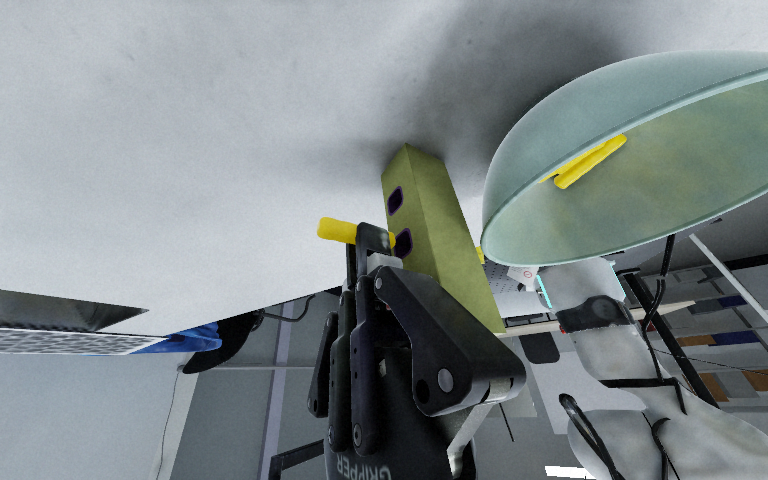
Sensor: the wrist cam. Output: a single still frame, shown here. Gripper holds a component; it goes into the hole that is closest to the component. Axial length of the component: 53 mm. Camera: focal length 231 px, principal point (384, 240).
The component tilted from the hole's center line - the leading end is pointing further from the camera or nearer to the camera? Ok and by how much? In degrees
0 degrees
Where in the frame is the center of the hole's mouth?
(402, 244)
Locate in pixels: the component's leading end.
(392, 242)
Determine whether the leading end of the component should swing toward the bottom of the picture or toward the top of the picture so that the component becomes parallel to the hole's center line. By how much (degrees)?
1 degree down
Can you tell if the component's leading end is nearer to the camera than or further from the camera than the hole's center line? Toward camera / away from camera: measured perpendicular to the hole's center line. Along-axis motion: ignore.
Further
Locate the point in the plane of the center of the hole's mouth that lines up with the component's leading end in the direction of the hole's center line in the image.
(400, 244)
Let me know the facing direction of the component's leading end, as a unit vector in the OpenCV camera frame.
[0.85, 0.19, 0.50]
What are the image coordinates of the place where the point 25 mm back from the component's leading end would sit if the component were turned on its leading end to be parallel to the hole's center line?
(360, 234)
